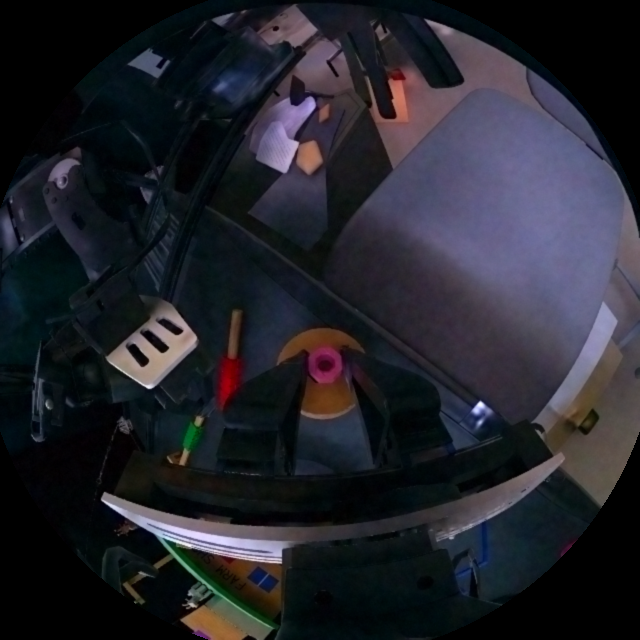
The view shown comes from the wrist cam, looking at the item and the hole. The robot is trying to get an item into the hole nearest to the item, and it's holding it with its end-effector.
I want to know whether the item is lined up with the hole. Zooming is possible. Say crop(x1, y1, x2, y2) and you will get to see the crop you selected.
crop(270, 310, 370, 410)
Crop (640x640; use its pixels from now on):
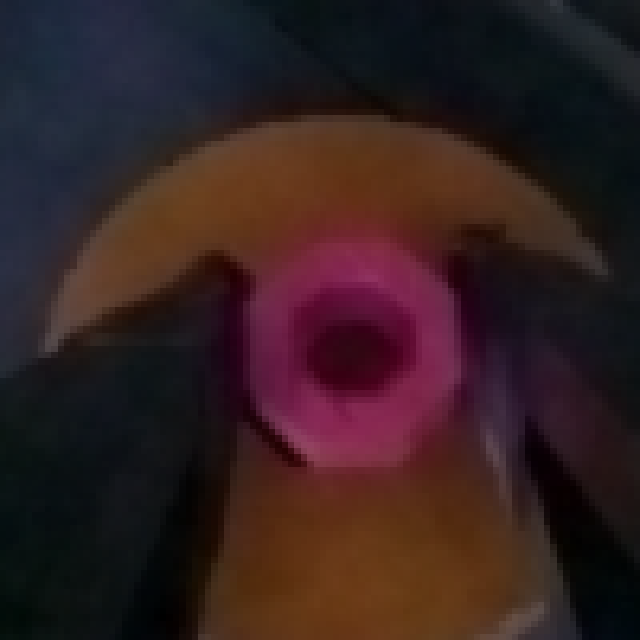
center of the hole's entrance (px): (336, 373)
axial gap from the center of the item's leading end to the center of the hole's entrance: 3 mm
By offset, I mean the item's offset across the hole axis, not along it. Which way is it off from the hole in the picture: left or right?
Right
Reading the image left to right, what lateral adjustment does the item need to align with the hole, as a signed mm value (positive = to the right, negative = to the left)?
-2 mm
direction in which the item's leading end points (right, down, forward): [0.02, 0.43, 0.90]
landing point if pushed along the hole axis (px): (353, 382)
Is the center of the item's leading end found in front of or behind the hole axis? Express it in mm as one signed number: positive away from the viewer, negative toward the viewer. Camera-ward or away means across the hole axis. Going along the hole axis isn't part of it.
-1
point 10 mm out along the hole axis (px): (334, 337)
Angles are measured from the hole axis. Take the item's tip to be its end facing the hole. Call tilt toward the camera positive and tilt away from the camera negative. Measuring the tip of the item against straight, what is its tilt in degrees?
-7.3°
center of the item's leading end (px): (353, 371)
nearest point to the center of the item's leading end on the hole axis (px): (335, 362)
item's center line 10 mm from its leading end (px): (353, 346)
